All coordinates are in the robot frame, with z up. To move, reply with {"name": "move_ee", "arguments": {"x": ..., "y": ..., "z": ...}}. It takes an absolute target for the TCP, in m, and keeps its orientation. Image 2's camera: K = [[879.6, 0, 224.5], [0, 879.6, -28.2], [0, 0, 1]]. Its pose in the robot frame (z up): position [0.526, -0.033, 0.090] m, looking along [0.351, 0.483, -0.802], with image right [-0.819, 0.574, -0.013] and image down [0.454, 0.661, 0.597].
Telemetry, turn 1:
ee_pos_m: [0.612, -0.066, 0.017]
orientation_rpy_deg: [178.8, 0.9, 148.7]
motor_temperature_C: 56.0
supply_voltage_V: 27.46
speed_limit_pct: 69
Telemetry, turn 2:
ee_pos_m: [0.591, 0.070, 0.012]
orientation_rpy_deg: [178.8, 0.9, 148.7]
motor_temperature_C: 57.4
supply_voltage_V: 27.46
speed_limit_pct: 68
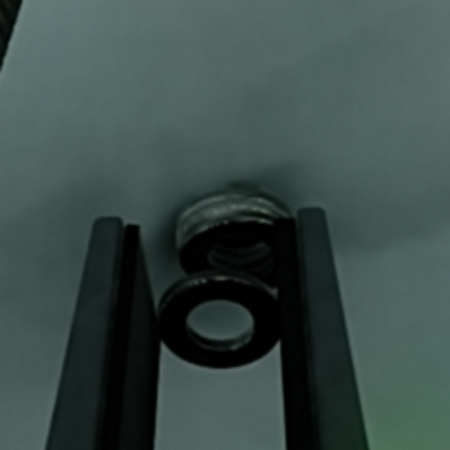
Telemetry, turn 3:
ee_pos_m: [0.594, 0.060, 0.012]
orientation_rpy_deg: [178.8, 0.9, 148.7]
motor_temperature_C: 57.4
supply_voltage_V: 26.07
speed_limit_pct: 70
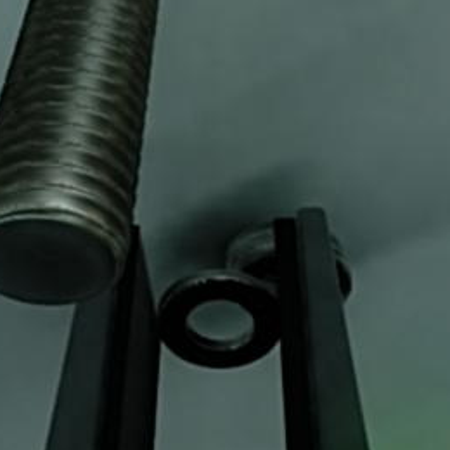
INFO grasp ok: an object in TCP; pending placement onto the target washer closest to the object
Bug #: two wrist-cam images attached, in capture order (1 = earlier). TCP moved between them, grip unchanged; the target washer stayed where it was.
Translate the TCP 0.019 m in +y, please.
{"name": "move_ee", "arguments": {"x": 0.594, "y": 0.079, "z": 0.012}}

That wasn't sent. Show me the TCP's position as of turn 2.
[0.591, 0.070, 0.012]
